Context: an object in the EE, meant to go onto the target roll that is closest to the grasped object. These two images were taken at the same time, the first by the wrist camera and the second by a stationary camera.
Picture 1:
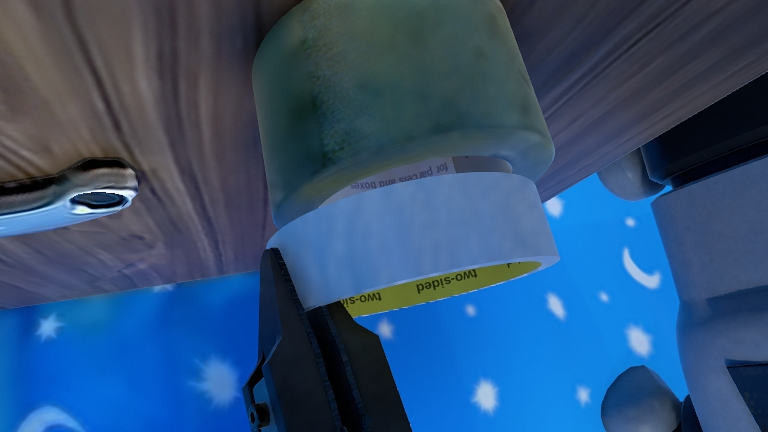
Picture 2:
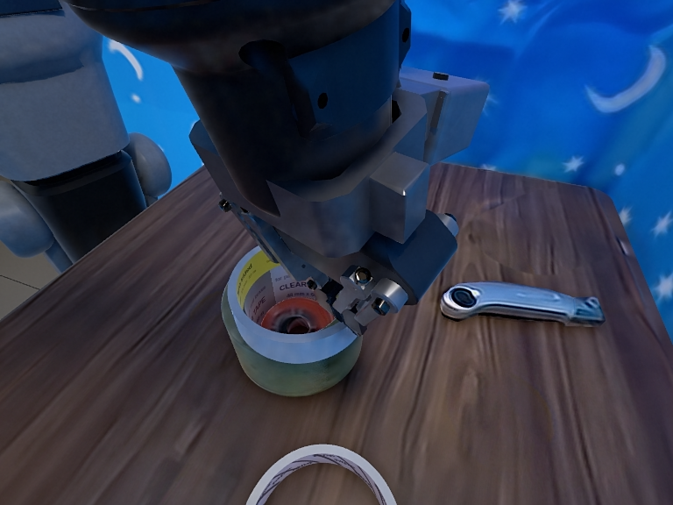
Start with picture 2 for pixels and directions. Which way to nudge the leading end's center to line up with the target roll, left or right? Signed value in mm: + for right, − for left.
-4.4

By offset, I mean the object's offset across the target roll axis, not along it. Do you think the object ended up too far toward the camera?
Yes

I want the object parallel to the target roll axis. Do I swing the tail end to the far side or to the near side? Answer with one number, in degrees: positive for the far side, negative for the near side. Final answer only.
0
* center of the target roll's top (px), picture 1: (414,201)
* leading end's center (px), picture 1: (402,228)
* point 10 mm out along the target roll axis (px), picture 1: (419,224)
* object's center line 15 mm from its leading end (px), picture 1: (411,269)
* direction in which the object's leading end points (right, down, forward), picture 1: [-0.21, -0.94, 0.28]
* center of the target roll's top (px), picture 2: (295,291)
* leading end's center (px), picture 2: (302,301)
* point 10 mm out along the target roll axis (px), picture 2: (294,283)
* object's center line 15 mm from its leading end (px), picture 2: (301,288)
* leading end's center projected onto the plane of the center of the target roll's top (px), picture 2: (303,314)
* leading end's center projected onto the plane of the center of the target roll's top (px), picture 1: (392,188)
